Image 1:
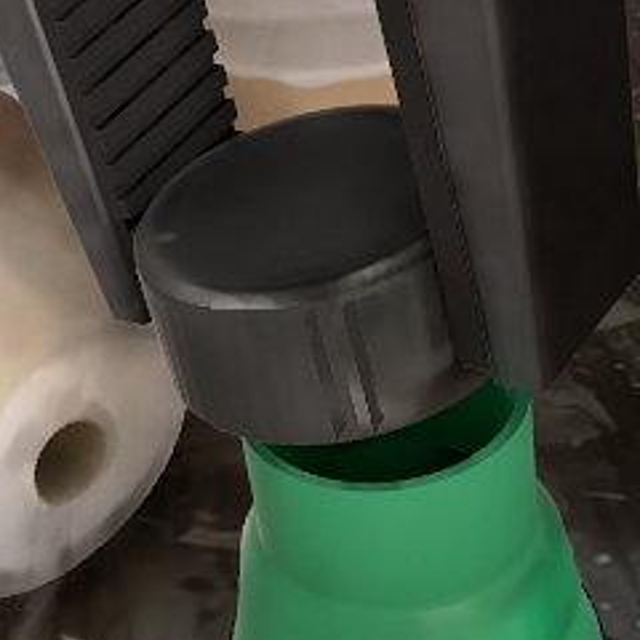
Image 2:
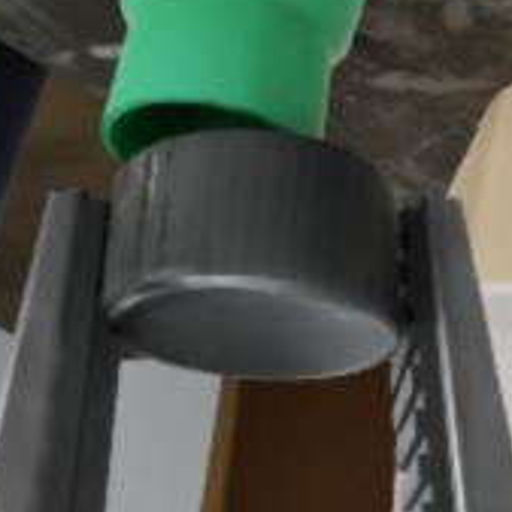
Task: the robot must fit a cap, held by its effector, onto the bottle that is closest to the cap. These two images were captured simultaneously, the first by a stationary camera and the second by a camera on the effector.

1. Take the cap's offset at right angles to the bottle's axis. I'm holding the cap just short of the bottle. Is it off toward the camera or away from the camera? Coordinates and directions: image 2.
It's off away from the camera.
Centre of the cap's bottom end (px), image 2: (255, 195)
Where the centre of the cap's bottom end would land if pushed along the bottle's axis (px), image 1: (344, 354)
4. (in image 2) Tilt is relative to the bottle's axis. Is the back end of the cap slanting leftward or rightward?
It slants rightward.
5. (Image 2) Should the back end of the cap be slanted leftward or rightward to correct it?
It should be slanted leftward.
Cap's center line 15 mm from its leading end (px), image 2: (250, 317)
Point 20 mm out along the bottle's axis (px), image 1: (359, 235)
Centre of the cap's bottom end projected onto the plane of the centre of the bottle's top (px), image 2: (258, 175)
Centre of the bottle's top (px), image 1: (379, 394)
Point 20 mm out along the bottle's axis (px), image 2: (176, 315)
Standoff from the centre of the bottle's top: 3 mm
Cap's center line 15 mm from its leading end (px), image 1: (309, 214)
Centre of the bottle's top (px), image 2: (208, 154)
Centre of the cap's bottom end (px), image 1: (341, 334)
